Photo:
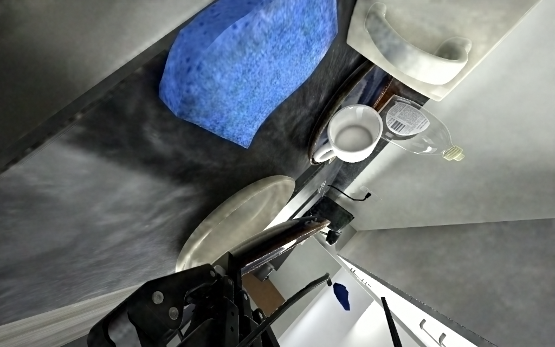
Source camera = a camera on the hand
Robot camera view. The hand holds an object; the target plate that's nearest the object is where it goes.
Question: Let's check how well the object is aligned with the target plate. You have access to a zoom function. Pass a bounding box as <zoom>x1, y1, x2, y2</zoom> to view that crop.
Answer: <zoom>130, 117, 360, 347</zoom>
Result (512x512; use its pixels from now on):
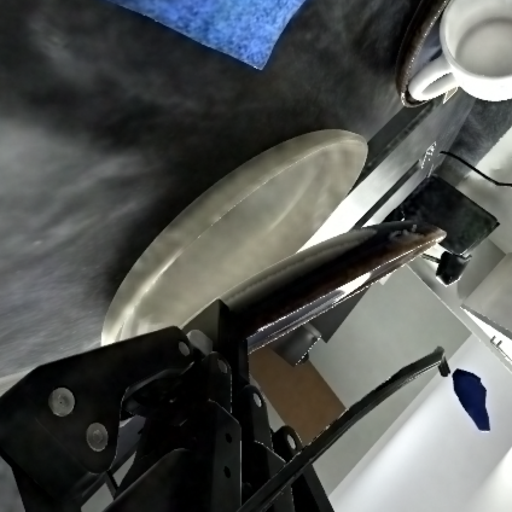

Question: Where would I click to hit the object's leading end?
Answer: (290, 279)

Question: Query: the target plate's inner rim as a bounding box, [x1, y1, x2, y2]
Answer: [113, 141, 365, 366]

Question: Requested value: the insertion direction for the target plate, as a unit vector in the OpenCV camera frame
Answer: [-0.68, -0.65, 0.34]

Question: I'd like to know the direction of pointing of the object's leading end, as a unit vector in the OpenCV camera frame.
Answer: [-0.45, -0.78, 0.43]

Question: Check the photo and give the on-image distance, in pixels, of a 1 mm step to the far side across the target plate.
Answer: 0.3

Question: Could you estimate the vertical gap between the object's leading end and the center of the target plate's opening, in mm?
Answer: 30 mm

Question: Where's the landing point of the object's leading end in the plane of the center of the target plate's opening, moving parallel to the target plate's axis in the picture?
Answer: (264, 247)

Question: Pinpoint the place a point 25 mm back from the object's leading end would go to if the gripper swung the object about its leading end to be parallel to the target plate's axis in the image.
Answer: (313, 307)

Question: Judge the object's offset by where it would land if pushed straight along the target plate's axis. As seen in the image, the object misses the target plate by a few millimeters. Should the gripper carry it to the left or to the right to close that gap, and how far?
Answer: To the left, 1 mm

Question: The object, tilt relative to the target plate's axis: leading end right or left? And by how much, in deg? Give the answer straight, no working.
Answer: Right, 16 degrees

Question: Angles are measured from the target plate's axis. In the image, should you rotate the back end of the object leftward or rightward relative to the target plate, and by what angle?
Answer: Rightward, 16°

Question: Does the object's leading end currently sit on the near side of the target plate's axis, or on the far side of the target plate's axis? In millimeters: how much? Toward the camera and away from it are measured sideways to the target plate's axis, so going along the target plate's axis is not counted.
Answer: Hard to tell from this view: somewhere between 6 mm to the near side and 10 mm to the far side. I'd look again from closer, or from another side.

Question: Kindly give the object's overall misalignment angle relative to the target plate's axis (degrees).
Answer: 16 degrees
